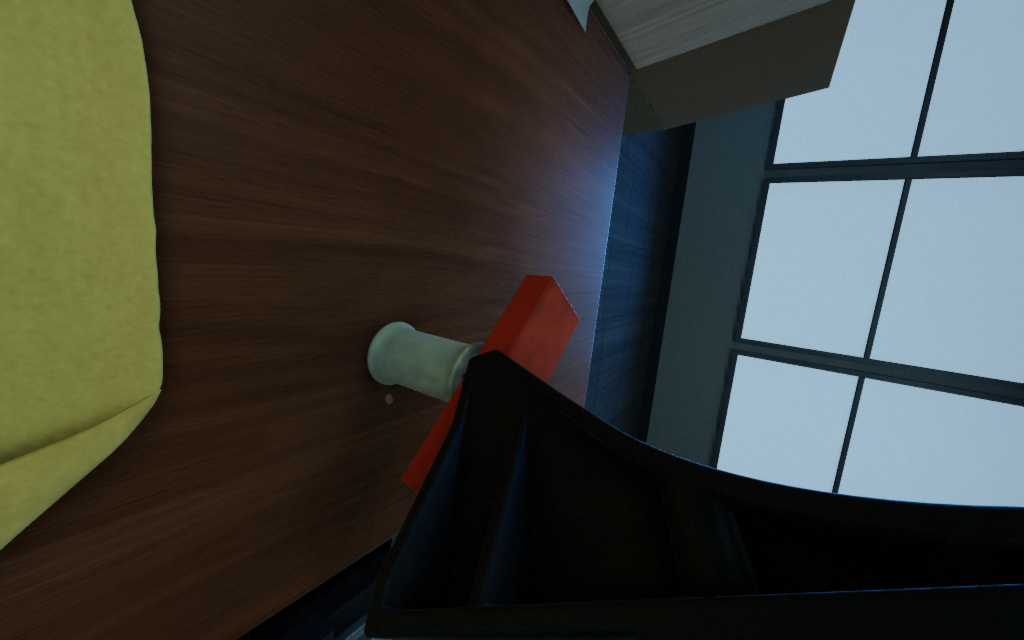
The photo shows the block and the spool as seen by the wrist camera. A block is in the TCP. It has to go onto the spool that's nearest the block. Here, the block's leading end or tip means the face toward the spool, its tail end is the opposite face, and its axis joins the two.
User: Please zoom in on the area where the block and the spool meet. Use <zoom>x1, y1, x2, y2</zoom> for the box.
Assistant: <zoom>330, 200, 680, 550</zoom>
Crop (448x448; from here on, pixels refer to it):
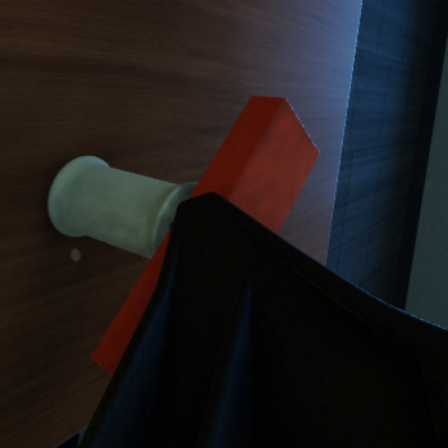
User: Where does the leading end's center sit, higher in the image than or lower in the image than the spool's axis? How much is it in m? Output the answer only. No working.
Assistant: lower, 0.0002 m
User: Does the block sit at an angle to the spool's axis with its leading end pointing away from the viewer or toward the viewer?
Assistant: away
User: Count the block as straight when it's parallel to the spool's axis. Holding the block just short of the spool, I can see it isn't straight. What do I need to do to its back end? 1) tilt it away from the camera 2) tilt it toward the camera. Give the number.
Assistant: 1
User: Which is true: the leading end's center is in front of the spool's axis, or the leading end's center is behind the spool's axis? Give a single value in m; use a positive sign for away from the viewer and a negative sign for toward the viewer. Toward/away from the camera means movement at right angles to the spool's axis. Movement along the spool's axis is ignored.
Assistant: -0.0005
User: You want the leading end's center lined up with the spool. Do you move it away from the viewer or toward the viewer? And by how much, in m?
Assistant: away, 0.0005 m
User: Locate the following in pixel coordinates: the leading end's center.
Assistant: (205, 234)
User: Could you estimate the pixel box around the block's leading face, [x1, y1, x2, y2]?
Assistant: [89, 94, 288, 389]
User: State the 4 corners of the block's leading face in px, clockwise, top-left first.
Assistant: (251, 94), (288, 148), (155, 389), (89, 357)
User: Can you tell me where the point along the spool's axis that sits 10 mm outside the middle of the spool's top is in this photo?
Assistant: (214, 237)
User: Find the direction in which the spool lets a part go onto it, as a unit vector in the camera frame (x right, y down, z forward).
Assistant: [-0.83, -0.16, 0.54]
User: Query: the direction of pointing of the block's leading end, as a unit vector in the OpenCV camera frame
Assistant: [-0.74, -0.13, 0.67]
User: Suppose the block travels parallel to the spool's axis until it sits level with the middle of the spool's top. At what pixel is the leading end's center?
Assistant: (187, 229)
